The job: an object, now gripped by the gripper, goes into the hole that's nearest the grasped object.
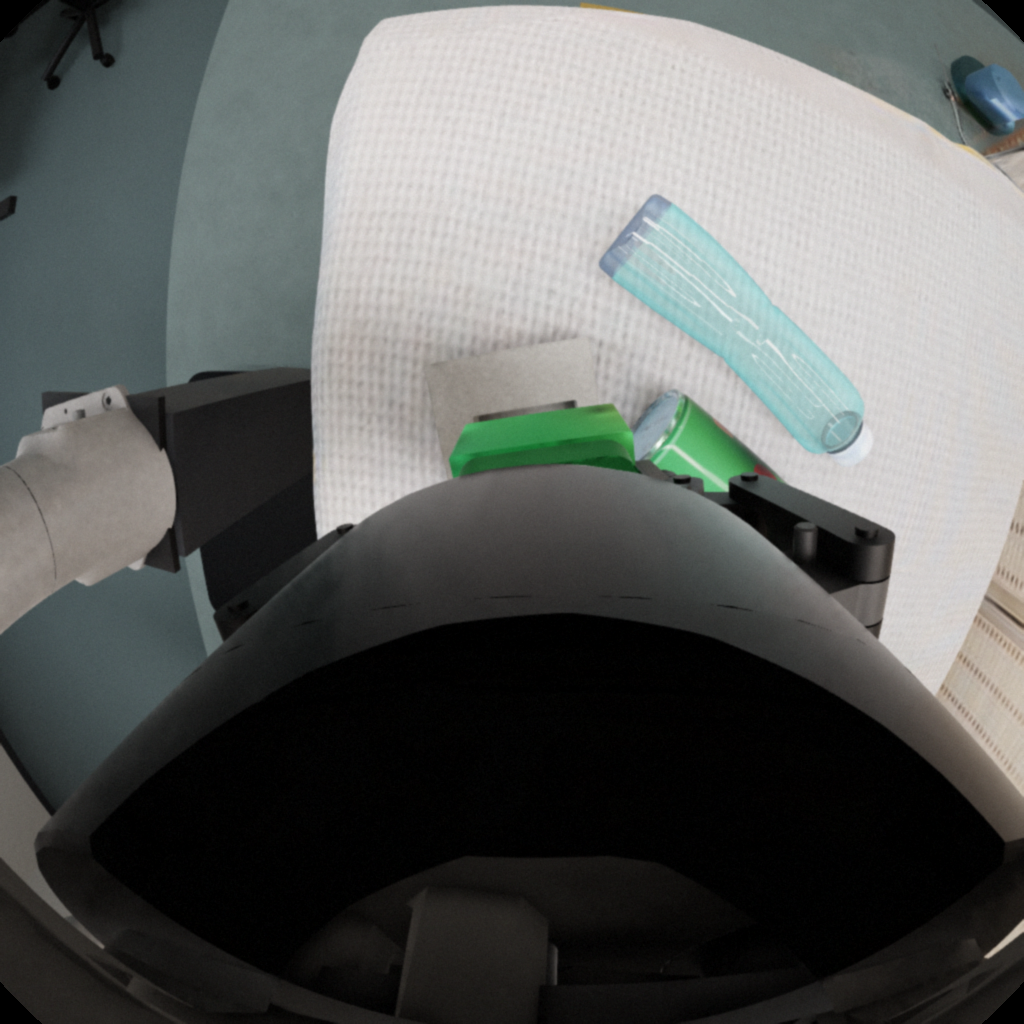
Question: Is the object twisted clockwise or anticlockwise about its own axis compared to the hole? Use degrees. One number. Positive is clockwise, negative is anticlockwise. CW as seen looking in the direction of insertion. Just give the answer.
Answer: 1
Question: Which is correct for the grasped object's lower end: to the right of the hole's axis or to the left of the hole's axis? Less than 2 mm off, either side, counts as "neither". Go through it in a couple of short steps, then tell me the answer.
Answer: Leading end at (549, 482), hole at (532, 458)
Gap along the axis ≈ 88.3 mm
Pushed straight in, it lands at (544, 441)
Its miss has a component of 11.8 px to the right
Scale that way ≈ 1.64 px/mm
Offset = 11.8 / 1.64 = 7.2 mm
So: Right
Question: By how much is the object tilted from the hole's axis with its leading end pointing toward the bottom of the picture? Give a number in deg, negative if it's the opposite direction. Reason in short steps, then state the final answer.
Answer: Leading end at (549, 482)
10 mm back along its center line: (549, 491)
If it were straight, that would be at (549, 489)
The difference has a component of 2.6 px toward the bottom of the picture
At about 2.33 px/mm, that's 2.6 / 2.33 = 1.1 mm
Its rear end leans asin(1.1 / 10) = 6° that way, so its leading end points toward the top of the picture
So: -6
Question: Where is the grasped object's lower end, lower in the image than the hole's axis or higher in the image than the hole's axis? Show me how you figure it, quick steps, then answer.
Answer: Leading end at (549, 482), hole at (532, 458)
Gap along the axis ≈ 88.3 mm
Pushed straight in, it lands at (544, 441)
Its miss has a component of 17.0 px toward the top of the picture
Scale that way ≈ 1.6 px/mm
Offset = 17.0 / 1.6 = 10.6 mm
So: Higher
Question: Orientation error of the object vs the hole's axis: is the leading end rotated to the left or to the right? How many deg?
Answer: 0 deg
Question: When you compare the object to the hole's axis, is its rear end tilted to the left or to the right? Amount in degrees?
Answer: 0 deg
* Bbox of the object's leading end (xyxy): [464, 402, 624, 552]
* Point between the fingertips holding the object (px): (549, 499)
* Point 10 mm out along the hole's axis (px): (532, 462)
